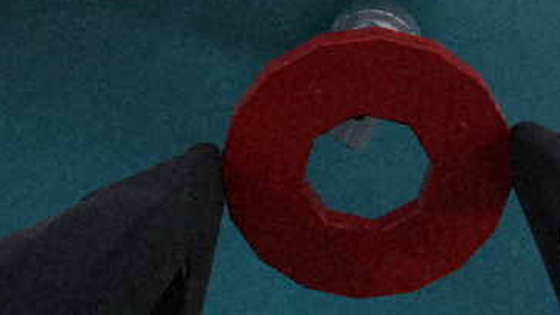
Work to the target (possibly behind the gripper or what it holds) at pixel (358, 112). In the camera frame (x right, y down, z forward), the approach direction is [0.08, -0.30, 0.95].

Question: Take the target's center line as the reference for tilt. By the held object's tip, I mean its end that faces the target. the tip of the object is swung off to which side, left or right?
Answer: left
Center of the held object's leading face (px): (366, 161)
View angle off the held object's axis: 26.5 deg
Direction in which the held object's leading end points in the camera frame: [-0.02, -0.41, 0.91]
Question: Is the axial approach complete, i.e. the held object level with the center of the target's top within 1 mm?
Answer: No
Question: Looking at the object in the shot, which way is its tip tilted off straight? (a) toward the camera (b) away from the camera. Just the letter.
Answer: a
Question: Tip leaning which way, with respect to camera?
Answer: Toward the camera.
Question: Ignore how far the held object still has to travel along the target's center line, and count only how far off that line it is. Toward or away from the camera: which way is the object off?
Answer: Toward the camera
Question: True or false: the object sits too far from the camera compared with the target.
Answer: False
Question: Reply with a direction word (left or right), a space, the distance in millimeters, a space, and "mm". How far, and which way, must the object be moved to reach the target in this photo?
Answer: left 3 mm
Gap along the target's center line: 33 mm
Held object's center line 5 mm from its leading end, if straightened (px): (364, 172)
